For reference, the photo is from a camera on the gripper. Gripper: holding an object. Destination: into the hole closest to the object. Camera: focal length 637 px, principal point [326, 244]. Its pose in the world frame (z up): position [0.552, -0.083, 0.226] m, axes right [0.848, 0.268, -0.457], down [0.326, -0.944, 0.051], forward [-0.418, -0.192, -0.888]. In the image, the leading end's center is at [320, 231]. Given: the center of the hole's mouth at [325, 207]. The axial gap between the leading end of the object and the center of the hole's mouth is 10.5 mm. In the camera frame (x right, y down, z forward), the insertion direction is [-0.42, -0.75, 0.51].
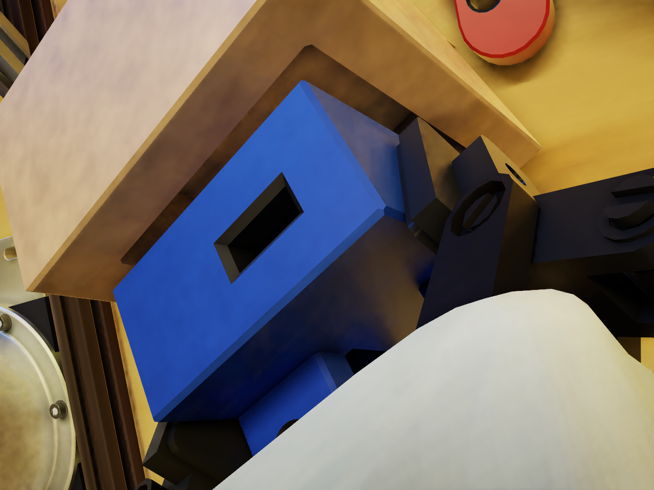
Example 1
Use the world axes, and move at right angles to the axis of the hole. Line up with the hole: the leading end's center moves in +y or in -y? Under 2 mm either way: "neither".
neither

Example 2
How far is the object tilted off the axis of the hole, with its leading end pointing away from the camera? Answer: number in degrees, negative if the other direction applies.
-1

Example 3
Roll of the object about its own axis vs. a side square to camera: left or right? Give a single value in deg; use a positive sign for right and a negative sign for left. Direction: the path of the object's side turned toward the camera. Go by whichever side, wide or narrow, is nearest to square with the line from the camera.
-27

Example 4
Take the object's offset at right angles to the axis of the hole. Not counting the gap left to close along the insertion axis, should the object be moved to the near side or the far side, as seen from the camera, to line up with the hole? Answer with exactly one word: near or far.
far

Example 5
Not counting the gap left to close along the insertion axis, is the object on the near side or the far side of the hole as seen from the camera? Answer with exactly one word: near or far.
near

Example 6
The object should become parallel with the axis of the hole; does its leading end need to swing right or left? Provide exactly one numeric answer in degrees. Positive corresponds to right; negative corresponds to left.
-1

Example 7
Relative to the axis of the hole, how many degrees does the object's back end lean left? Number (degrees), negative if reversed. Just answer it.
1

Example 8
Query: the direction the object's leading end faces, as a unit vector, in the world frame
[-0.81, 0.51, -0.29]

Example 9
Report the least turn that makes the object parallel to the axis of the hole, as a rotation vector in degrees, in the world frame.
[0, 0, 1]

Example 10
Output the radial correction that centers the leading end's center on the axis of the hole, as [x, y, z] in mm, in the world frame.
[2.4, -1.1, -8.3]
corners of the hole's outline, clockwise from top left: [308, 42], [489, 163], [334, 302], [117, 262]
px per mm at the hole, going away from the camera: 2.2
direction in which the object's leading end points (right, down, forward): [-0.42, -0.76, 0.50]
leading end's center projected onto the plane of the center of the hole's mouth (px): [302, 200]
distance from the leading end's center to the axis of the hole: 8.7 mm
